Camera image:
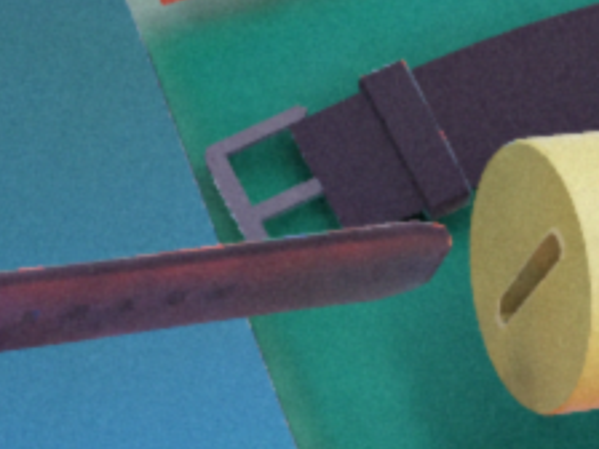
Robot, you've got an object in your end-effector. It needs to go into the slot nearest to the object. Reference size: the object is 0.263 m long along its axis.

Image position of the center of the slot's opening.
(527, 278)

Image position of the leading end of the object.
(439, 256)

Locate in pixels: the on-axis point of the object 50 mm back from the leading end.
(71, 289)

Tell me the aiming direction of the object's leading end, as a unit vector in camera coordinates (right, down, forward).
[0.93, -0.09, 0.37]

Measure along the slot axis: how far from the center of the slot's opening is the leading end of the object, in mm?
10.7 mm

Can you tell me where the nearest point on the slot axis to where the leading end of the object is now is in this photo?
(454, 286)

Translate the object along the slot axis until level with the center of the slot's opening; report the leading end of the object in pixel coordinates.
(512, 248)

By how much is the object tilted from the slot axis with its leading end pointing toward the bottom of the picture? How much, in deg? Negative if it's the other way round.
+1.2

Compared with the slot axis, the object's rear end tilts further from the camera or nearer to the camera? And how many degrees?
Further, 1.1 deg

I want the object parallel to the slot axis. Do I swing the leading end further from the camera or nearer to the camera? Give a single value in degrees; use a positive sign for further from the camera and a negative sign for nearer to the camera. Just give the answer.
+1.1

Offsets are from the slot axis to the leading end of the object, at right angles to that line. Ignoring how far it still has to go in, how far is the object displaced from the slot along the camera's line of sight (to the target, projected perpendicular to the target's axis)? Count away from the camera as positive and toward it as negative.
+3.8 mm
